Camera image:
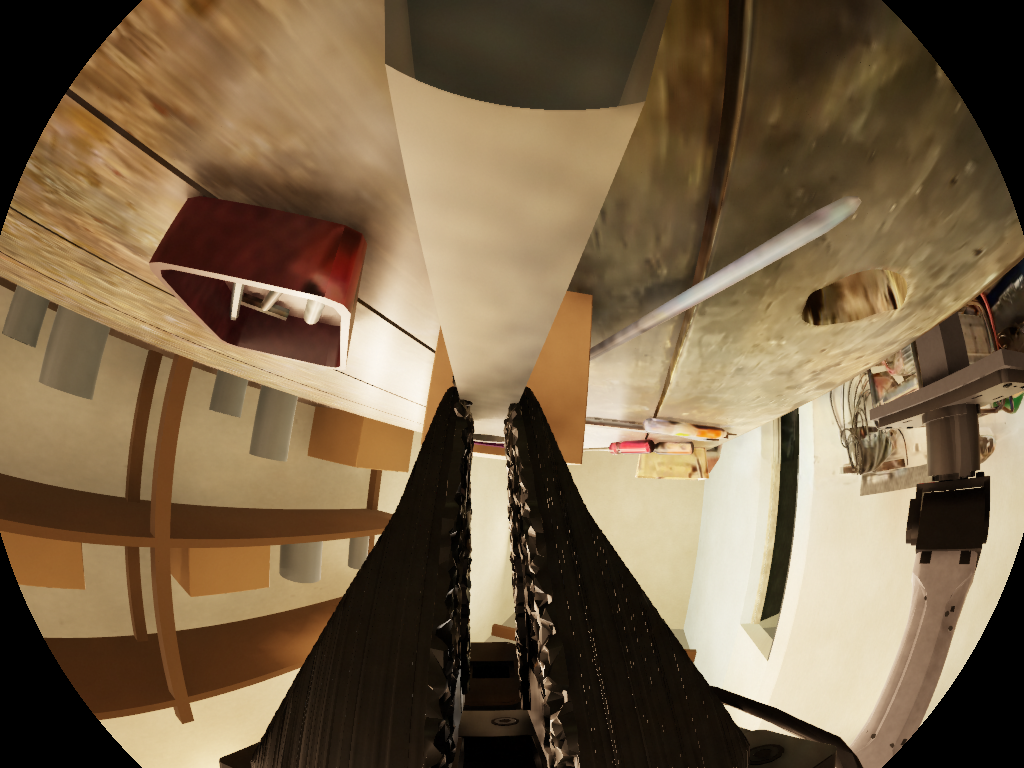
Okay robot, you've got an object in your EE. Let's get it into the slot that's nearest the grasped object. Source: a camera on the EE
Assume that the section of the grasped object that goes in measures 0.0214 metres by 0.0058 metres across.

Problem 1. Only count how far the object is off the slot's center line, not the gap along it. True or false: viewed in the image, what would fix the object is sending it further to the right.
True
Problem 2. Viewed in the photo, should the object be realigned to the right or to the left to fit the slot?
Right
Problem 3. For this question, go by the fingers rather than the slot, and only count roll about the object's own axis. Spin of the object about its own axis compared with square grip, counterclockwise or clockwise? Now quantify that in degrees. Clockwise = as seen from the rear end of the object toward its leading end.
Clockwise, 6 degrees
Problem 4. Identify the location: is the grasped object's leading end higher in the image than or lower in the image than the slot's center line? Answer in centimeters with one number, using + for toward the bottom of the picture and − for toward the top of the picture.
-0.01
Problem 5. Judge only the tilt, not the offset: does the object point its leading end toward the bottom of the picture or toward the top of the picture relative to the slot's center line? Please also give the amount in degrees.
Down, 3 degrees
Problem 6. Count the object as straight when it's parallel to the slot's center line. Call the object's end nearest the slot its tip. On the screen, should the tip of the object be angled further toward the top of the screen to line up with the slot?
Yes
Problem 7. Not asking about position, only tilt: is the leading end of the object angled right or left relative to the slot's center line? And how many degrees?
0 degrees
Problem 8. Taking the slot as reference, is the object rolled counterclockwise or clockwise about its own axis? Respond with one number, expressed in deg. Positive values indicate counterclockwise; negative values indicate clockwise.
2
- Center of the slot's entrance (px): (505, 435)
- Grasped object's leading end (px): (486, 433)
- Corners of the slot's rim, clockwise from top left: (472, 419), (540, 428), (538, 450), (469, 442)
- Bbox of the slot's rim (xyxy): [469, 419, 540, 450]
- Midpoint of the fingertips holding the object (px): (489, 394)
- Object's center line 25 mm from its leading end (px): (488, 420)
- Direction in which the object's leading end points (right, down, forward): [-0.08, 0.27, 0.96]
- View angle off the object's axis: 8 degrees
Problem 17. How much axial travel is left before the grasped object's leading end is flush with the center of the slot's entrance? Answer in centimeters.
Can't tell exactly from nearly end-on: roughly 0.00 to 0.90 cm. A look from the side would settle it.
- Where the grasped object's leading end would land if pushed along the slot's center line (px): (486, 434)
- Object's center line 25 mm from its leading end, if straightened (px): (487, 425)
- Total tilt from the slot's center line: 3 degrees
